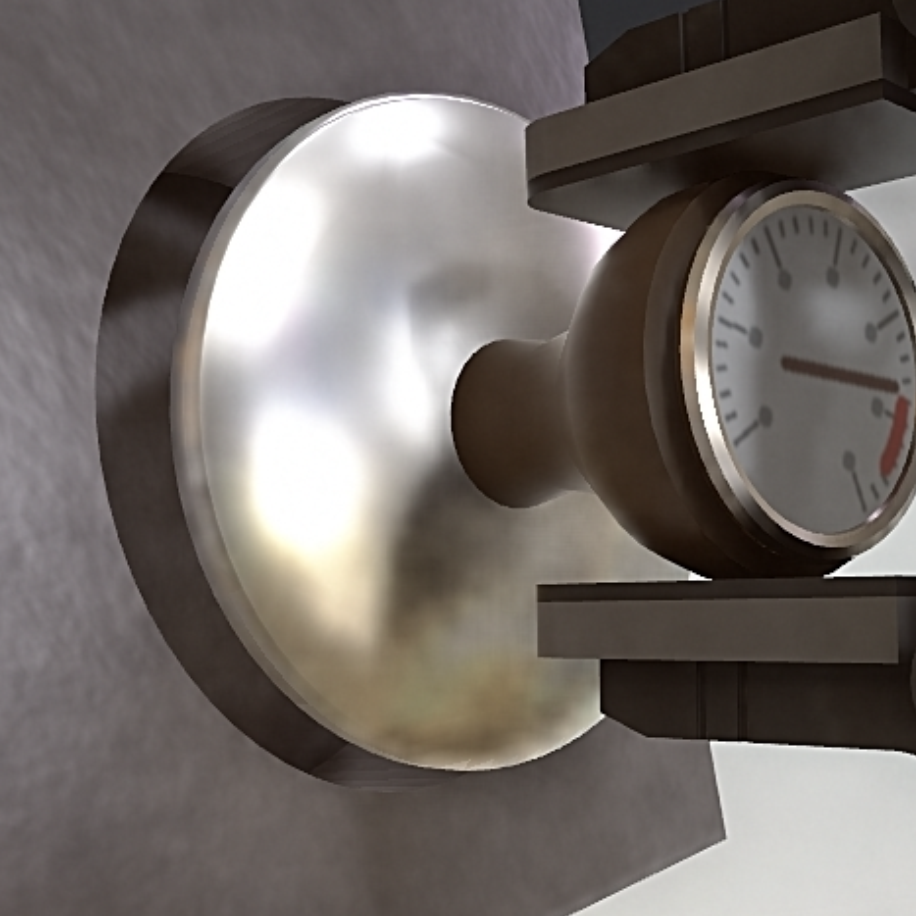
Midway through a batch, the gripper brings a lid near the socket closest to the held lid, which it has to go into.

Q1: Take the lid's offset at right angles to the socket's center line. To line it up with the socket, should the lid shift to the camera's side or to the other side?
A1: the camera's side
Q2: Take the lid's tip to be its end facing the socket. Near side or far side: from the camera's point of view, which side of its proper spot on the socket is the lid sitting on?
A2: Far side
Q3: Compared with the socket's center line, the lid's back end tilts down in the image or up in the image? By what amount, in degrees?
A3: Down, 2 degrees
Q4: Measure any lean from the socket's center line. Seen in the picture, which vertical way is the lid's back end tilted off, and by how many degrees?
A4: Down, 2°
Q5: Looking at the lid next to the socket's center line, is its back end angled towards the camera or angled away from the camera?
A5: Towards
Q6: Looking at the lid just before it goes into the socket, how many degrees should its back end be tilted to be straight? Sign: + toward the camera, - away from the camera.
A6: -8°
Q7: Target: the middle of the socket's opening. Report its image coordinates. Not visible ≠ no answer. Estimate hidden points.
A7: (384, 442)
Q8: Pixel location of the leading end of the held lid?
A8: (462, 433)
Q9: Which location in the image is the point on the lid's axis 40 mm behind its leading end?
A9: (751, 382)
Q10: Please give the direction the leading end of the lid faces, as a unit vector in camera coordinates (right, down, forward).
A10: [-0.61, 0.04, 0.79]
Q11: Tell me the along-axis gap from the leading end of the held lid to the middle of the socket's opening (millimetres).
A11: 8.0 mm
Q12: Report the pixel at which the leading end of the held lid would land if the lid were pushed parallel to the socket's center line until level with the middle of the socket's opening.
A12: (409, 445)
